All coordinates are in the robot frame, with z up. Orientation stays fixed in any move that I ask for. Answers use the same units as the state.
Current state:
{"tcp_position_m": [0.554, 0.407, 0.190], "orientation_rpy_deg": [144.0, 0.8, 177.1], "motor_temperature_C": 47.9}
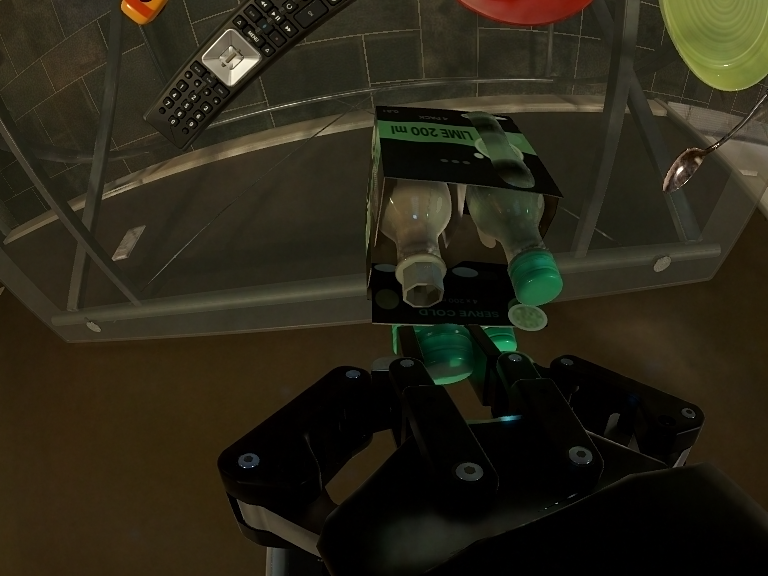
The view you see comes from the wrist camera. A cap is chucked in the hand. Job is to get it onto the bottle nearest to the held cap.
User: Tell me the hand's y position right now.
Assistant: 0.407
